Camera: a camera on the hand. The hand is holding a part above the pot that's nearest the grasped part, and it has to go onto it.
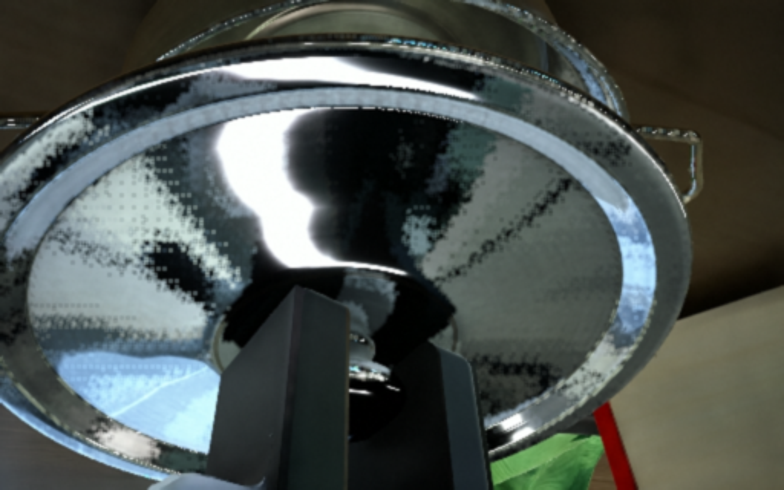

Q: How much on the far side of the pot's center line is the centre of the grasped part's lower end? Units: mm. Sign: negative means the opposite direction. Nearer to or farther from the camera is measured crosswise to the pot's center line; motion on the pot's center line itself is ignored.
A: -17.1
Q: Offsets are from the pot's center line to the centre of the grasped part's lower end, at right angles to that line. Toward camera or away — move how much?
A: 17.1 mm away from the camera.
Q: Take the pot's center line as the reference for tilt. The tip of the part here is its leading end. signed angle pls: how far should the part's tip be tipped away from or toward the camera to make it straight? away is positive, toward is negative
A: -7.1°
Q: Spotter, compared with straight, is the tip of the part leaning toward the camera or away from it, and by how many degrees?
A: Away from the camera, 7.1°
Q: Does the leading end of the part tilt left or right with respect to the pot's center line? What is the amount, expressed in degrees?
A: right, 2.5 degrees
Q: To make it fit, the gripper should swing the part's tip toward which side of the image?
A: Left
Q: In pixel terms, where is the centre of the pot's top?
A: (365, 217)
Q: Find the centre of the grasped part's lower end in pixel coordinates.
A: (336, 333)
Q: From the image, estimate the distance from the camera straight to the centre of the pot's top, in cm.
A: 13.7 cm
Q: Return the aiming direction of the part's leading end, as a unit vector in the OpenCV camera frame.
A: [-0.10, -0.74, 0.66]
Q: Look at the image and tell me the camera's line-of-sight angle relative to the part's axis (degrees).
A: 54.9 degrees
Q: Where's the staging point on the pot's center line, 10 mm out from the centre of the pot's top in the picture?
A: (372, 262)
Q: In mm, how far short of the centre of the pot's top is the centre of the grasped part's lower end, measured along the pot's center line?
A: 32.3 mm
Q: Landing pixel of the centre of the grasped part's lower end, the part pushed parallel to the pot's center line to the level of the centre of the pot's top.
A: (317, 162)
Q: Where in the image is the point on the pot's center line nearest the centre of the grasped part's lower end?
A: (390, 376)
